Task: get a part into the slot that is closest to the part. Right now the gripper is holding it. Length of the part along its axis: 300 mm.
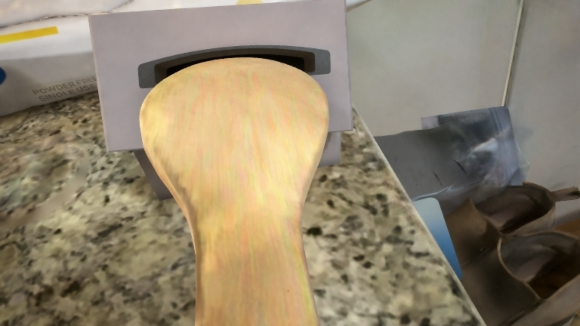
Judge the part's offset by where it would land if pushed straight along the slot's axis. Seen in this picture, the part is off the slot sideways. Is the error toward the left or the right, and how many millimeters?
Toward the left, 2 mm

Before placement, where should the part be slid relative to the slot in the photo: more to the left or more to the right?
It should be slid more to the right.

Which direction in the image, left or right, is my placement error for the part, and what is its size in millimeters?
Left, 2 mm

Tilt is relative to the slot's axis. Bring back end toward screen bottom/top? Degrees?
Toward screen top, 23°

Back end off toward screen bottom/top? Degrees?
Toward screen bottom, 23°

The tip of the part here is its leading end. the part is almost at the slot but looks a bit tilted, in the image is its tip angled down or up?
its tip is angled up.

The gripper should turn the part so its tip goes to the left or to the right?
So the tip goes to the right.

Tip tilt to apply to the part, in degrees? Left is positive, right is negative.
-2°
